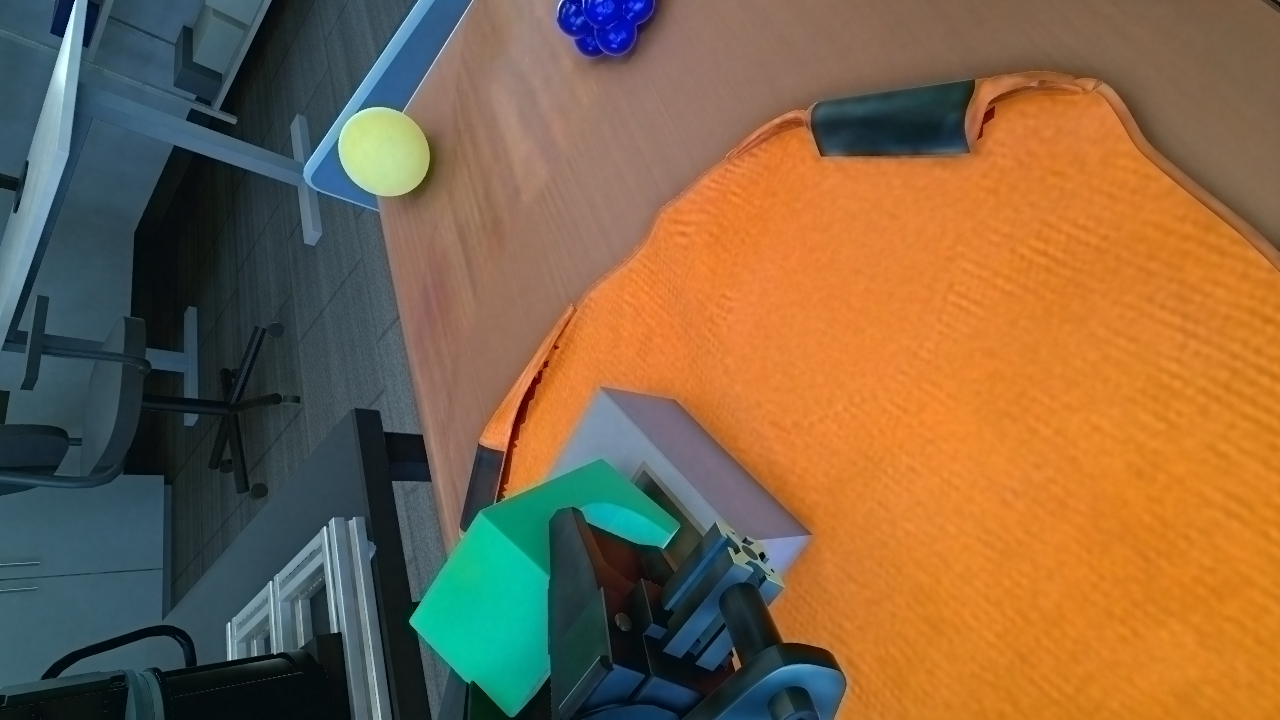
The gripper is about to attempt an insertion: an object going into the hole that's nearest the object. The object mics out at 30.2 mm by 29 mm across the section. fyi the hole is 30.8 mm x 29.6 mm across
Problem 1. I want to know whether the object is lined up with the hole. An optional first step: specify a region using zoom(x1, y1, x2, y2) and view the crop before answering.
zoom(310, 230, 790, 710)
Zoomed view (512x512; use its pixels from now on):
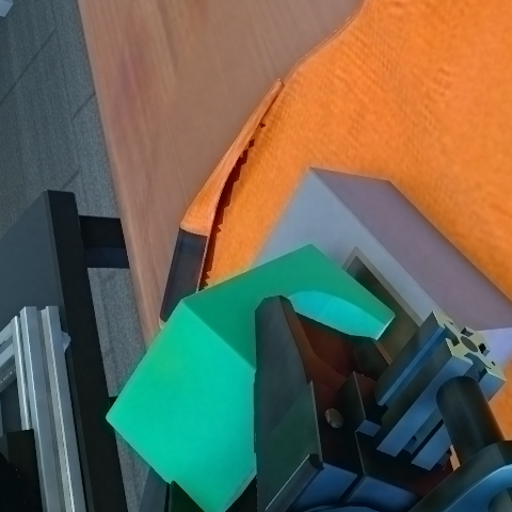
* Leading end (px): x=321, y=321
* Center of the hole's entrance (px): x=358, y=335
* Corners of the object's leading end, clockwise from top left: x=310, y=242, x=396, y=314, x=332, y=400, x=252, y=327
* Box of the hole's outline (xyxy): [302, 255, 423, 420]
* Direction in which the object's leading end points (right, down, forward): [0.34, -0.03, 0.94]
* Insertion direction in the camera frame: [0.66, 0.15, 0.74]
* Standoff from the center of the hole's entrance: 10.0 mm
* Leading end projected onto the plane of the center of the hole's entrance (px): x=347, y=319
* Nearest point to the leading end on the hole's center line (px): x=333, y=337
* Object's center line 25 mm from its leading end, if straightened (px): x=248, y=325

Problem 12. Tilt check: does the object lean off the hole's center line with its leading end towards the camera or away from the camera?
Away

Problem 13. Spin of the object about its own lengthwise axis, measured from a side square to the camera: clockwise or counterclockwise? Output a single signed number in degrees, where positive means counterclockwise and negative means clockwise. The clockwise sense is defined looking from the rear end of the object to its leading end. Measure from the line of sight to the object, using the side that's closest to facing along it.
17

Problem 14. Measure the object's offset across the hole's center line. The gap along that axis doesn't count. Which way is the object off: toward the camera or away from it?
Away from the camera, 3.9 mm.

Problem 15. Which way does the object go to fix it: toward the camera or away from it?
Toward the camera, 3.9 mm.

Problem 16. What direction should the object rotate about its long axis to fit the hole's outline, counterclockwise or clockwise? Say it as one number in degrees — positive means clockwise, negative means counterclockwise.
-1

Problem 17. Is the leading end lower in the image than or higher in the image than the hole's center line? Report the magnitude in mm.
4.4 mm higher

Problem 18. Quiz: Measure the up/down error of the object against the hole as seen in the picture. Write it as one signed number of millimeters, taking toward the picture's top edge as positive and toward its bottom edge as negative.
+4.4 mm

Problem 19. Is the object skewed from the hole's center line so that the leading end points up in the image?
Yes
